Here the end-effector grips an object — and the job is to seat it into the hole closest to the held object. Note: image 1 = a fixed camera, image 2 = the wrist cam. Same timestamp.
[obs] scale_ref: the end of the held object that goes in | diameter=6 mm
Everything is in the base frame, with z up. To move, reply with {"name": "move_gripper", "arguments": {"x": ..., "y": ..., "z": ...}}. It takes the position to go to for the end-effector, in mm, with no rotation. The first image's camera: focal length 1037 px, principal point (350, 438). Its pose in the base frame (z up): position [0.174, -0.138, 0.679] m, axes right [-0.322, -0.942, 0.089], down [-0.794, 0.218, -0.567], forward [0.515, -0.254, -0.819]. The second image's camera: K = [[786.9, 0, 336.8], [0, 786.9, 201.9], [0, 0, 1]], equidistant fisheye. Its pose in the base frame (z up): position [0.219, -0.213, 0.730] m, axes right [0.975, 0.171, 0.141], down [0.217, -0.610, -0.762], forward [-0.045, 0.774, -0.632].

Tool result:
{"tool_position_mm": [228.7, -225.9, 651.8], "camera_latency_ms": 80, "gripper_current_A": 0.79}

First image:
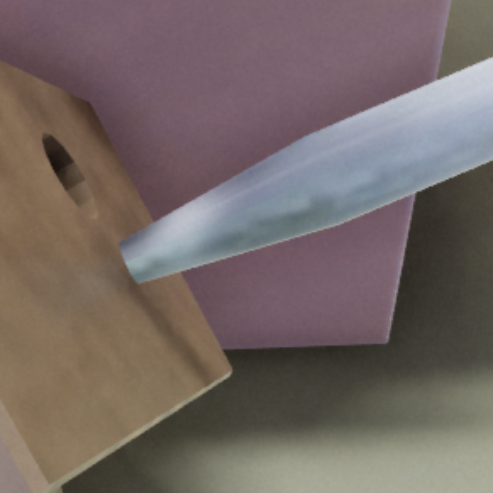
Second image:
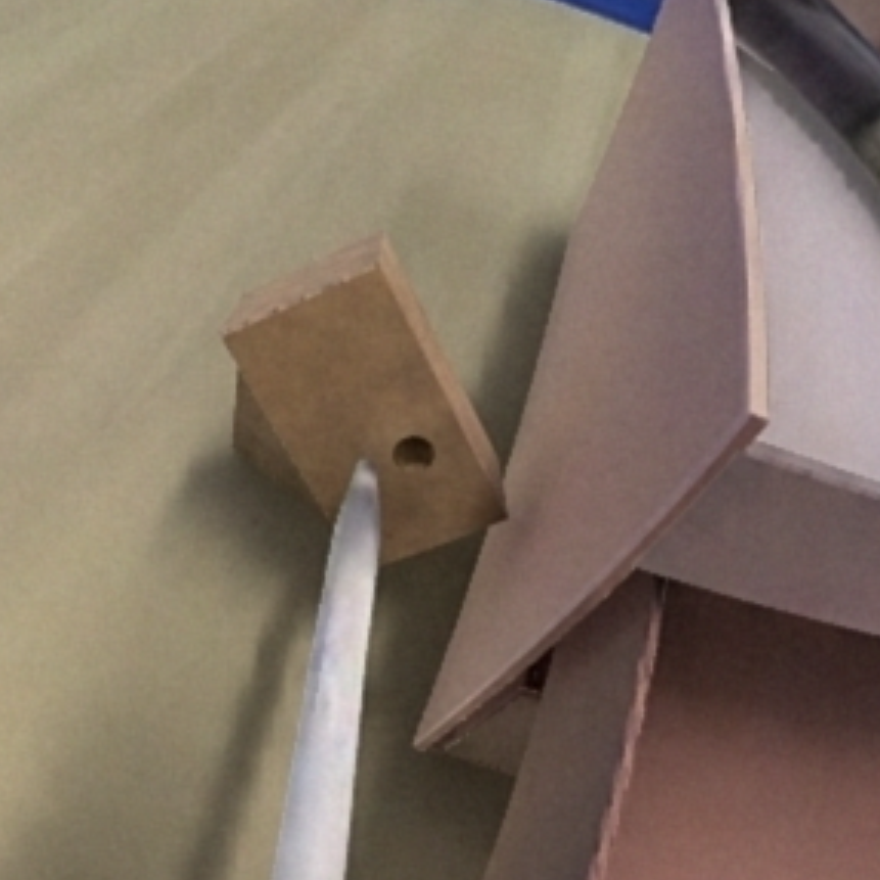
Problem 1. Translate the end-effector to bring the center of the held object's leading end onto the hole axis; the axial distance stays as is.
{"name": "move_gripper", "arguments": {"x": 235.5, "y": -224.3, "z": 655.0}}
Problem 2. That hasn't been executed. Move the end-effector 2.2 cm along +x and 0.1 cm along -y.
{"name": "move_gripper", "arguments": {"x": 250.7, "y": -226.9, "z": 651.8}}
